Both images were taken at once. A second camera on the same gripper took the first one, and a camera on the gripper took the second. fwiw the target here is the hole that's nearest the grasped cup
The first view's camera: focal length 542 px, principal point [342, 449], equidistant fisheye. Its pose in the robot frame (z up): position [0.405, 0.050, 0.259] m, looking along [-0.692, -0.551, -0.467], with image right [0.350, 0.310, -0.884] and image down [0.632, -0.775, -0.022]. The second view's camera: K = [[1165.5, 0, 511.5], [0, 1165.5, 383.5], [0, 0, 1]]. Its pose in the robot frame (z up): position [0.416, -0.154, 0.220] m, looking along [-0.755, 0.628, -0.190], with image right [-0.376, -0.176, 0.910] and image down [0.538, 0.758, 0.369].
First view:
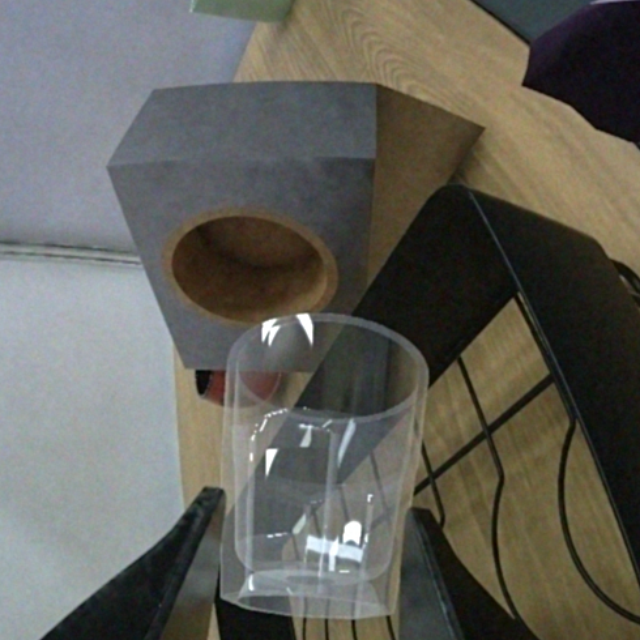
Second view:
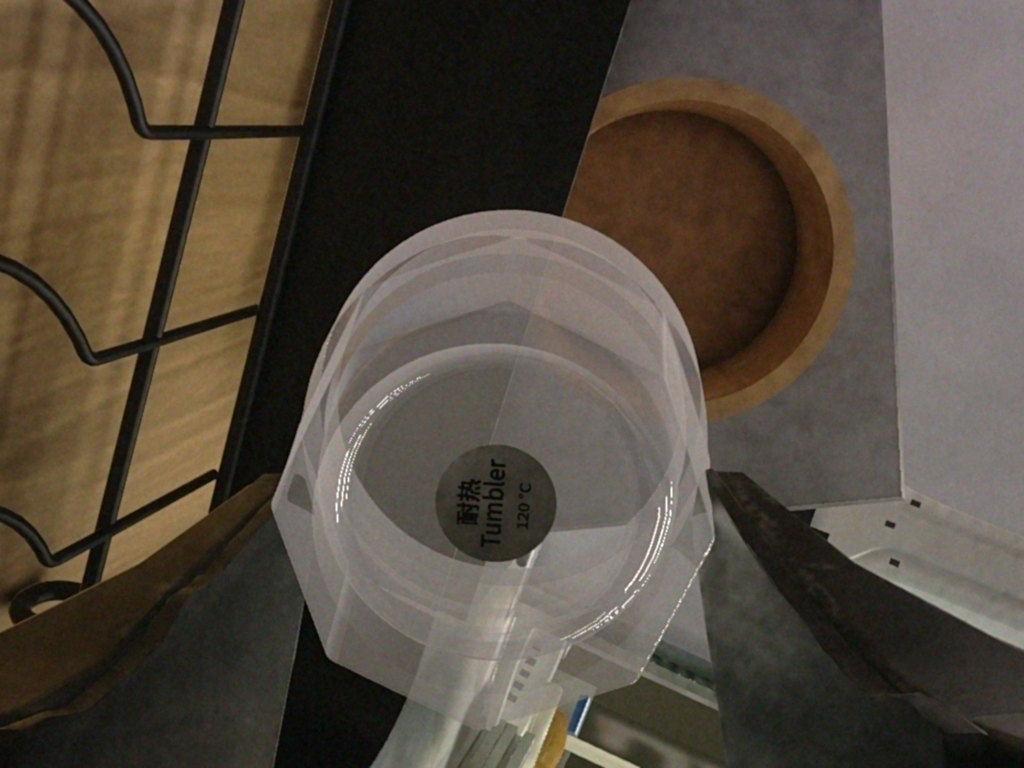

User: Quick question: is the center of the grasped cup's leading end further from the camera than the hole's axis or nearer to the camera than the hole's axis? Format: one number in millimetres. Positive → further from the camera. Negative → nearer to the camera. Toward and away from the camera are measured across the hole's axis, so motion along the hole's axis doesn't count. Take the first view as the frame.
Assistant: -23.4

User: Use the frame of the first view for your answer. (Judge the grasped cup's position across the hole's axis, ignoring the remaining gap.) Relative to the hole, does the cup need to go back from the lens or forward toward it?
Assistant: Back from the lens, 23.4 mm.

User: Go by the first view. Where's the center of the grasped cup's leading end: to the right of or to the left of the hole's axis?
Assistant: Right

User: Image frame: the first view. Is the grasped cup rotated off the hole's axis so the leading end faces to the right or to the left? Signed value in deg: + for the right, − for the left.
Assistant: 1

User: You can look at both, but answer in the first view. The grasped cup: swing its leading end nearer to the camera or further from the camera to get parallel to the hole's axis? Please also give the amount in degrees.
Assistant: Further, 1°

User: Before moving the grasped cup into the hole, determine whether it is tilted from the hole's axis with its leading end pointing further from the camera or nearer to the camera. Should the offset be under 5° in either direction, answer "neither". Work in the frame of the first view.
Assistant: neither
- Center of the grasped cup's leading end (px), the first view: [327, 376]
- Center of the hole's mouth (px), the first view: [248, 275]
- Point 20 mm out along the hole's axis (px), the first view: [240, 312]
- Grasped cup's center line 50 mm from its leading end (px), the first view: [314, 527]
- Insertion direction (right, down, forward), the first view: [0.05, -0.90, 0.42]
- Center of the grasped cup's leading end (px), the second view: [509, 402]
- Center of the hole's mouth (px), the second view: [680, 255]
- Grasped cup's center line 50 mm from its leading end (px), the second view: [500, 472]
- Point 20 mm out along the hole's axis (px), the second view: [692, 261]
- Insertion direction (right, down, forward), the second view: [0.03, -0.17, 0.98]
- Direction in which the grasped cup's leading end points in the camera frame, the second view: [0.02, -0.16, 0.99]
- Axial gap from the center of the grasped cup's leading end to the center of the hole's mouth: 59.8 mm
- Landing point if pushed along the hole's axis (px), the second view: [518, 351]
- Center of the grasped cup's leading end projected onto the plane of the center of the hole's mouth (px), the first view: [337, 246]

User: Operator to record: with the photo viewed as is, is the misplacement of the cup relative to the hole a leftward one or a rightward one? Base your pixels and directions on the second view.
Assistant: Leftward
